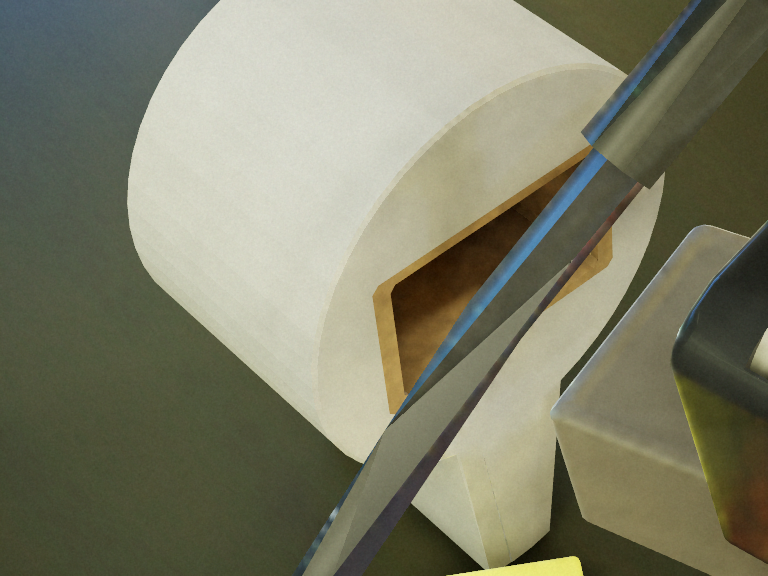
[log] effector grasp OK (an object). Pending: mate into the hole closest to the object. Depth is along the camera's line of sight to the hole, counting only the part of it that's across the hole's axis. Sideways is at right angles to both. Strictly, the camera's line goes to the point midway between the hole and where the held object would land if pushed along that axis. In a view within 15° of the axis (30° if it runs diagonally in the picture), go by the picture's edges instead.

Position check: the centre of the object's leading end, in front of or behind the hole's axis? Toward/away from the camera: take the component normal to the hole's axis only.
In front
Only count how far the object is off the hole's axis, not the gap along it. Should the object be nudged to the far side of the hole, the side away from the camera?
Yes
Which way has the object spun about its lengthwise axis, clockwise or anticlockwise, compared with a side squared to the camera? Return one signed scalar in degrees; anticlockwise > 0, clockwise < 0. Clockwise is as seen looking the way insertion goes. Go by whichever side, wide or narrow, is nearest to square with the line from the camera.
-33
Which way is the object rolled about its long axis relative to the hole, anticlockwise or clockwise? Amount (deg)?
Anticlockwise, 6°
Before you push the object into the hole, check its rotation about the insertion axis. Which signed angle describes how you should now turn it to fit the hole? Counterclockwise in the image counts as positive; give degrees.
-6°
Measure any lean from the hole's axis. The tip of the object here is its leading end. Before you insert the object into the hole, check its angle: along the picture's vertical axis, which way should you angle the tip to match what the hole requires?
Up
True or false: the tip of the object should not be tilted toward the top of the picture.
False
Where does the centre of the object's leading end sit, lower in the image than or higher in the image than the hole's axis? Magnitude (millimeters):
Higher, 1.8 mm
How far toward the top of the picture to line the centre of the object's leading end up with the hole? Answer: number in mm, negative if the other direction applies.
-1.8
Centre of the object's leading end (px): [636, 368]
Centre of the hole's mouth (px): [499, 275]
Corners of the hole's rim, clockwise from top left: [389, 288], [594, 151], [598, 264], [405, 399]
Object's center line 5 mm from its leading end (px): [662, 377]
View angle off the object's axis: 63°
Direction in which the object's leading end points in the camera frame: [-0.77, -0.29, 0.57]
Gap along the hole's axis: 36.1 mm
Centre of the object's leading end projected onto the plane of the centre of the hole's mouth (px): [490, 256]
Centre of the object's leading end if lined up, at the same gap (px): [643, 387]
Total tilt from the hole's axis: 15°
